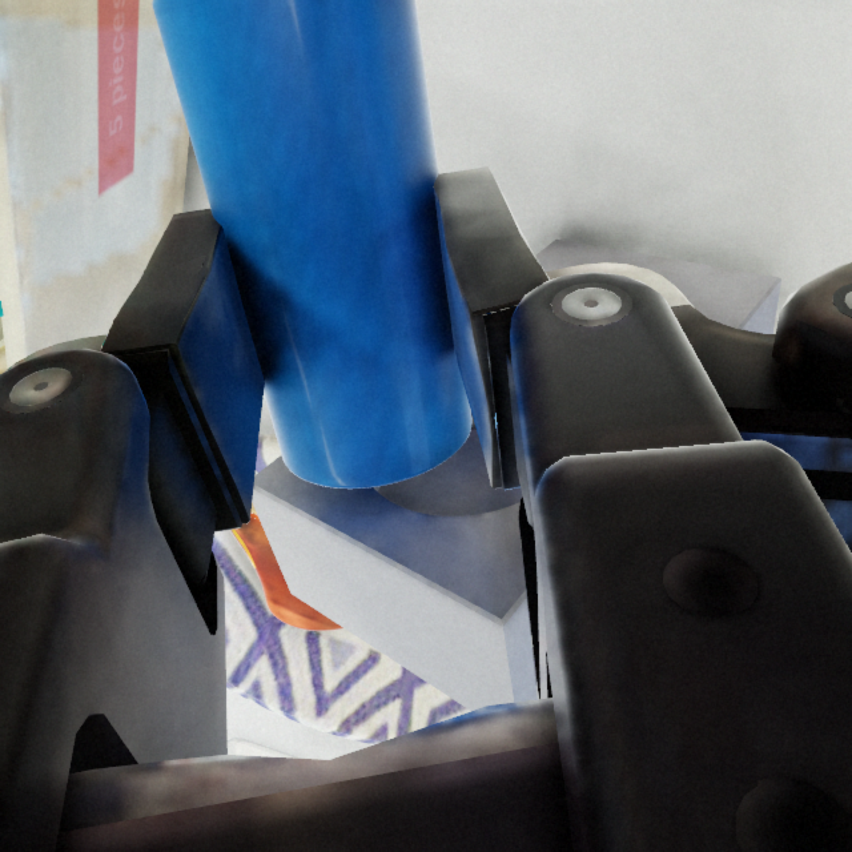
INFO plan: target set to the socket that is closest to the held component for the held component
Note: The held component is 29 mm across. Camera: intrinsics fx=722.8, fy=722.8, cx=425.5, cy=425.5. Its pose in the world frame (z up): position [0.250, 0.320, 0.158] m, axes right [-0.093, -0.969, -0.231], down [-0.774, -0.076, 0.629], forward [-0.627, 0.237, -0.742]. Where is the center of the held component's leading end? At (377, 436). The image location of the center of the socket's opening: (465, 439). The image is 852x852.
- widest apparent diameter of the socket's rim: 214 px
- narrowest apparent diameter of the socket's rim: 135 px
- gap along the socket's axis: 6 mm
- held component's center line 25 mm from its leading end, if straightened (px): (340, 289)
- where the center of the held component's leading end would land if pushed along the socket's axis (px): (384, 464)
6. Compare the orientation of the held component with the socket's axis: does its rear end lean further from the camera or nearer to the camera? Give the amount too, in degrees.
9 deg further
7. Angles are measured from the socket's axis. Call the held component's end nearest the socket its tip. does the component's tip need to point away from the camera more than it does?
yes
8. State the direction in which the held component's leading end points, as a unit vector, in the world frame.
[-0.98, -0.09, 0.15]
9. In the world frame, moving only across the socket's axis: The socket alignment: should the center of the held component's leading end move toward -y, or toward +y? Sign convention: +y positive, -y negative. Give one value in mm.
-12
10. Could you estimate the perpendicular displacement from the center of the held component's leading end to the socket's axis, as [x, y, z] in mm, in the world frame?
[0.8, -11.7, -6.6]
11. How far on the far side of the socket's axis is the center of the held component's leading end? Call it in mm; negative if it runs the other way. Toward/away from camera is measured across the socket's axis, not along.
-2
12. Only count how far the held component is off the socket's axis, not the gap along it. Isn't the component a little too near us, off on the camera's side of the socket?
Yes
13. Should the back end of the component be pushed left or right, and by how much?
Left, 2°
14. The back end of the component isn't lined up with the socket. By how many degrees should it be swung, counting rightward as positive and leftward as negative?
-2°
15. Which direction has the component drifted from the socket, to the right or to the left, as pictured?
It has drifted to the left.
